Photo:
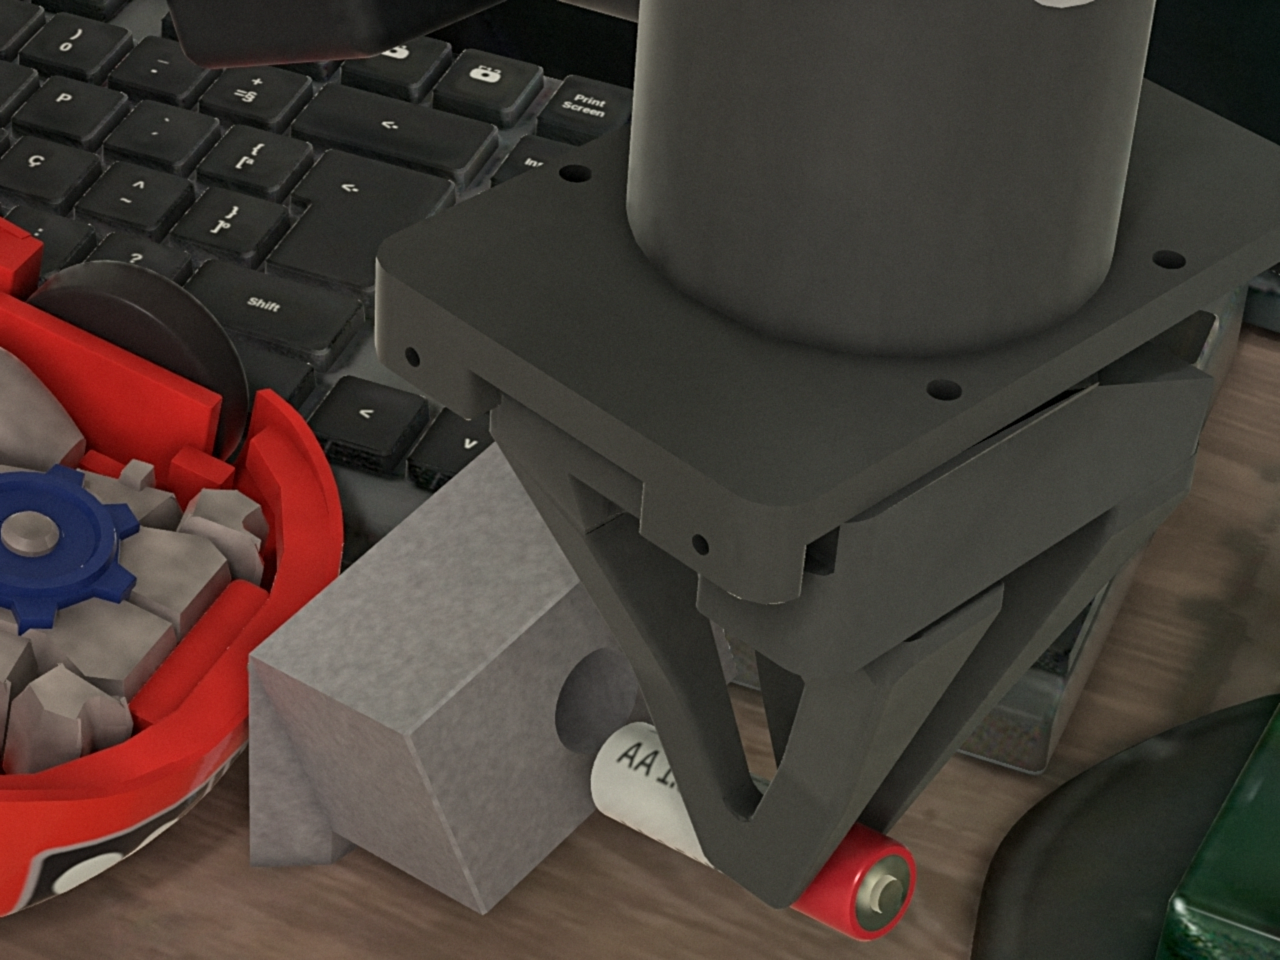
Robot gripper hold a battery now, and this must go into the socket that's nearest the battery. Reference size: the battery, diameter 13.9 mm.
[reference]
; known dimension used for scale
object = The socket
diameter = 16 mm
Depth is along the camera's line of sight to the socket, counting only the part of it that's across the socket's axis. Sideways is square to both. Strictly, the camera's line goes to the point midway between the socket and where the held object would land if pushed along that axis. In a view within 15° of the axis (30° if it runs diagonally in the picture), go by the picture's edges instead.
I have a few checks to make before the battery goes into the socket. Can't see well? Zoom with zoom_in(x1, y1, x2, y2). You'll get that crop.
zoom_in(330, 430, 860, 960)
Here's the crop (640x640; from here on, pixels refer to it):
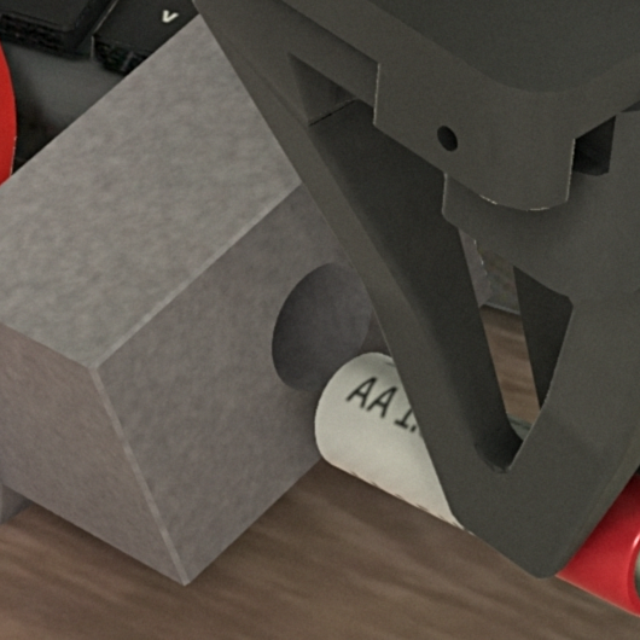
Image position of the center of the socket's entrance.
[322, 326]
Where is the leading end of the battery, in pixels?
[354, 407]
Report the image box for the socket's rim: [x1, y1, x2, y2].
[271, 261, 371, 391]
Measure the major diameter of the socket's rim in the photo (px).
137 px
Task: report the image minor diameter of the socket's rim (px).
88 px
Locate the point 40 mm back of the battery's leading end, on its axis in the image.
[608, 530]
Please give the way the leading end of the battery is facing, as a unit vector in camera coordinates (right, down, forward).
[-0.70, -0.28, 0.66]
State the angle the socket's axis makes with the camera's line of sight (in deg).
50°
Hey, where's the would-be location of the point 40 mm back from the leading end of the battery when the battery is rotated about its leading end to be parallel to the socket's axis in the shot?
[606, 533]
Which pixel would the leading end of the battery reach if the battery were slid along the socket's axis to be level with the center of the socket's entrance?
[305, 383]
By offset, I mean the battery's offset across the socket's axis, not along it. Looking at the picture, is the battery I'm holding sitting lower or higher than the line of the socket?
lower
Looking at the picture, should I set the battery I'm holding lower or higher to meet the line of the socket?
higher
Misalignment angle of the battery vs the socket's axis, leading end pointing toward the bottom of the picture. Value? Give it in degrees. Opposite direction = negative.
1
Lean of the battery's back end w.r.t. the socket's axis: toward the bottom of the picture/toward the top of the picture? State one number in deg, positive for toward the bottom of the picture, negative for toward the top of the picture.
-1
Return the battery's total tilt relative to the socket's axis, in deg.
1°
